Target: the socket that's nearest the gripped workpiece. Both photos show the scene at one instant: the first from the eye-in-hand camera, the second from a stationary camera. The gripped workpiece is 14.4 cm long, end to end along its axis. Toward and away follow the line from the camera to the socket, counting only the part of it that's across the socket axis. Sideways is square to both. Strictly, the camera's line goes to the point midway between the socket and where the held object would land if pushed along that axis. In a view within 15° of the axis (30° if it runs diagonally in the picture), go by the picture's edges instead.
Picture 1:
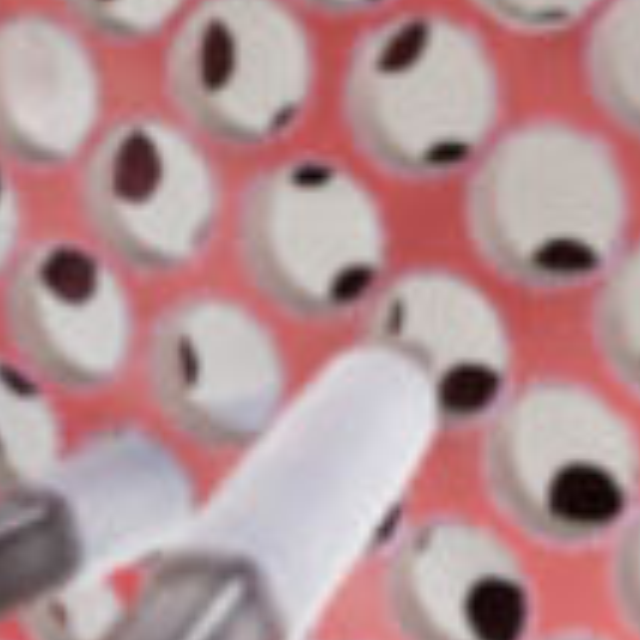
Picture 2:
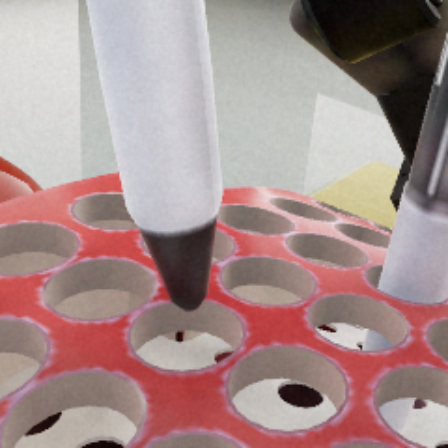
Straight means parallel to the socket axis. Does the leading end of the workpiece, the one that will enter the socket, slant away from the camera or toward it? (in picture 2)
toward
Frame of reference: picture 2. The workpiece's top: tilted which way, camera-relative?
Away from the camera.
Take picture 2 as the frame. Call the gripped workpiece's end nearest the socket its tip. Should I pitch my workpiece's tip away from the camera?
Yes.
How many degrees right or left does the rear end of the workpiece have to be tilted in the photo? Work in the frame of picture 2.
10° right.
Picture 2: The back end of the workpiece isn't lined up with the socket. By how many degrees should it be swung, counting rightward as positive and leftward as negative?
+10°
